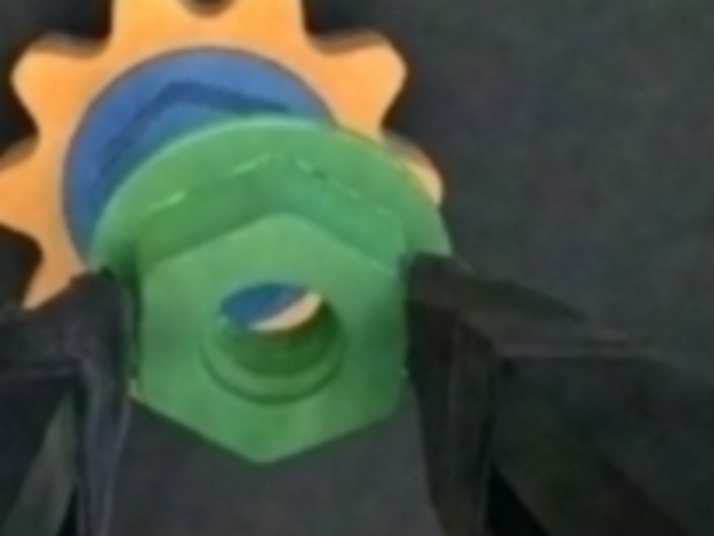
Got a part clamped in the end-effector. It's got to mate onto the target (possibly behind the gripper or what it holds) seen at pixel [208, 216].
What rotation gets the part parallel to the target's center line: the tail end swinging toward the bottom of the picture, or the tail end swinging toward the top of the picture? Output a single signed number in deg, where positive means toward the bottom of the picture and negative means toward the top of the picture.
-15.7
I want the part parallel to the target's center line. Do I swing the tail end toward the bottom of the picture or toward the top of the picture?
up
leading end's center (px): (268, 271)
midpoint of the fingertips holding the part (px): (259, 287)
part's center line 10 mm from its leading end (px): (272, 330)
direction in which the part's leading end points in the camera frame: [0.03, -0.49, 0.87]
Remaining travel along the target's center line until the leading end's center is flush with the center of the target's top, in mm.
Unclear when looking along the axis: probably 7 to 26 mm. A side view would settle it.
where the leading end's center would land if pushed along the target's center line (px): (259, 209)
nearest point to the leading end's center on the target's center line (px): (209, 278)
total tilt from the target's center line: 15.7°
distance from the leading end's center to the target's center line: 5.6 mm
